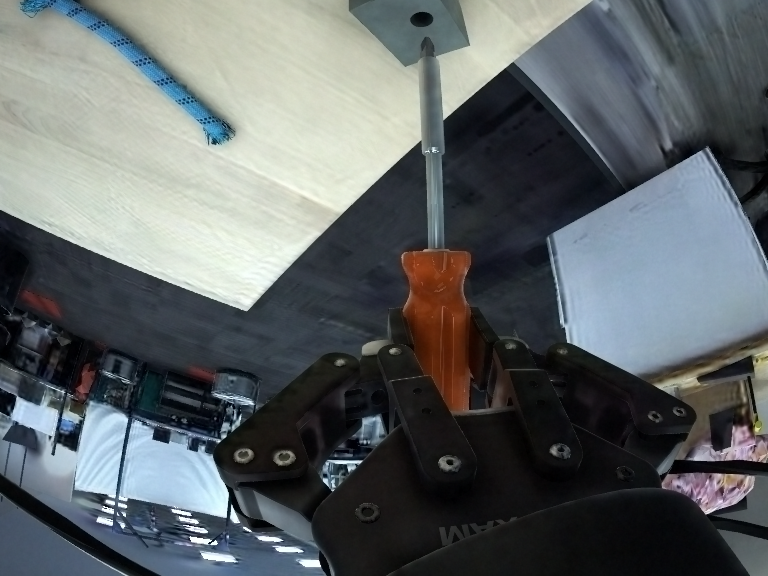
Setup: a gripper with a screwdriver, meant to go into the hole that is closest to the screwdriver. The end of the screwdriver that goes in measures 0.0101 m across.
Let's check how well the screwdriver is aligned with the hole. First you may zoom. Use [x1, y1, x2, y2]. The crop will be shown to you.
[350, 0, 490, 140]
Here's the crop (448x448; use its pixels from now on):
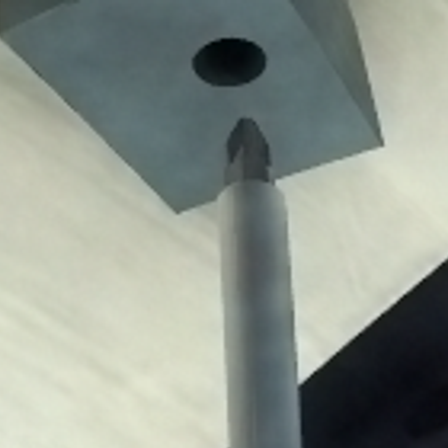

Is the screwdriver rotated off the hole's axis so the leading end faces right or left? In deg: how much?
4 deg right

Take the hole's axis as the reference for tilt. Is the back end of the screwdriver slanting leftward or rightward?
It slants leftward.

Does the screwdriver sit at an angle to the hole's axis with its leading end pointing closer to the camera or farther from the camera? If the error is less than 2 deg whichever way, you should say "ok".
Closer

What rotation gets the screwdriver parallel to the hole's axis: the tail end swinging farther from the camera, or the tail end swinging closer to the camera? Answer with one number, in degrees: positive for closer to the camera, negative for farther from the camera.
8

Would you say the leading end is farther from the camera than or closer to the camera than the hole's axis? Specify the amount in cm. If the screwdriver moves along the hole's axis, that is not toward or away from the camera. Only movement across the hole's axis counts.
0.55 cm closer

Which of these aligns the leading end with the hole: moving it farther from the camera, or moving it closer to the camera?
Farther

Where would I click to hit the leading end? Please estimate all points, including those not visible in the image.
(245, 120)

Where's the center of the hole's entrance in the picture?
(229, 62)

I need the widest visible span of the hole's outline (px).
74

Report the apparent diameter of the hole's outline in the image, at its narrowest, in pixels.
48

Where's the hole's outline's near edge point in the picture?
(225, 38)

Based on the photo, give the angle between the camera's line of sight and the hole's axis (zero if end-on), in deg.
45

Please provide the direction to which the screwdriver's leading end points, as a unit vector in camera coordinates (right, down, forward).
[-0.02, -1.00, -0.07]

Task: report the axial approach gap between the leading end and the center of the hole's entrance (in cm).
1.90

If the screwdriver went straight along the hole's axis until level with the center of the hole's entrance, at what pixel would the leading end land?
(232, 39)
